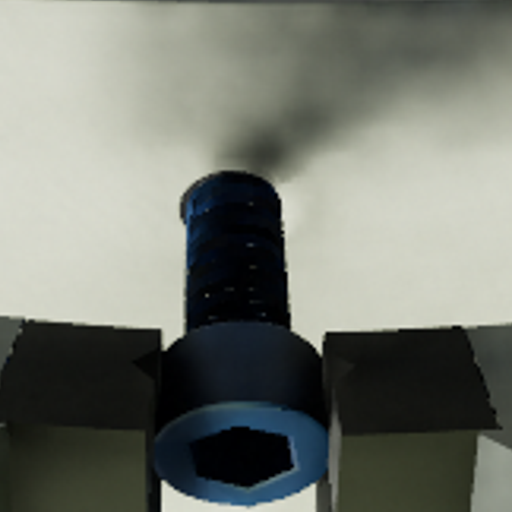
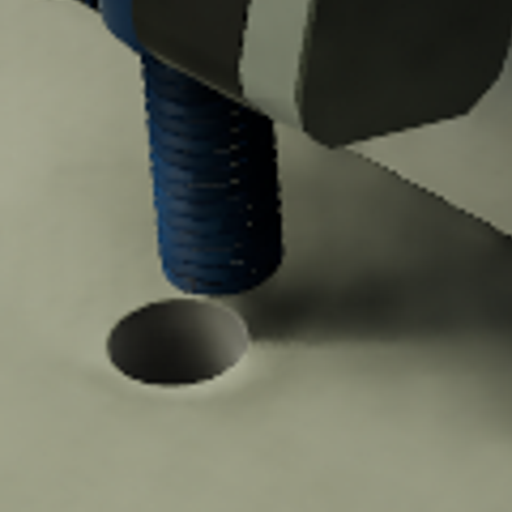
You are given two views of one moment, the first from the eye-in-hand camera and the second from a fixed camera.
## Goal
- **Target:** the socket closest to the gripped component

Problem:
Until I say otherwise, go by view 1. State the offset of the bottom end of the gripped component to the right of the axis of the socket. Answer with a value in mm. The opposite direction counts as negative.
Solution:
0.2
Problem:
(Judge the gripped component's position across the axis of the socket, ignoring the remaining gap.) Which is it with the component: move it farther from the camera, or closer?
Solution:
Move it farther from the camera, 4.3 mm.
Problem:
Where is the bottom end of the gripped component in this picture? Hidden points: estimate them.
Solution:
(233, 204)
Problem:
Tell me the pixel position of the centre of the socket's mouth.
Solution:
(231, 210)
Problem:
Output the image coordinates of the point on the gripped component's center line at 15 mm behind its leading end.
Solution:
(237, 328)
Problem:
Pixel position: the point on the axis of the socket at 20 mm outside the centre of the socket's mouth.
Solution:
(233, 371)
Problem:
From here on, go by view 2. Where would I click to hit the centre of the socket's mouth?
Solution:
(177, 340)
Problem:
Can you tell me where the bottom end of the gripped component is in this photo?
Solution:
(222, 259)
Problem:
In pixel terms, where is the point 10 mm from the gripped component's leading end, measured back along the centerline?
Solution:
(211, 135)
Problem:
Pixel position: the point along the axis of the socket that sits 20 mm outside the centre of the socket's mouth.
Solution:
(152, 89)
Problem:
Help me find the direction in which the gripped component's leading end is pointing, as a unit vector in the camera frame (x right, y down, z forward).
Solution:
[0.14, 0.77, 0.62]
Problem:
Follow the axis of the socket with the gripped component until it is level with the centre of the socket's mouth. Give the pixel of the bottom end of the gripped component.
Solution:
(226, 310)
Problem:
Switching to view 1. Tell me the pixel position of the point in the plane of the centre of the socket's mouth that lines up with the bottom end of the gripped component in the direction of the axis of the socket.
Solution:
(233, 174)
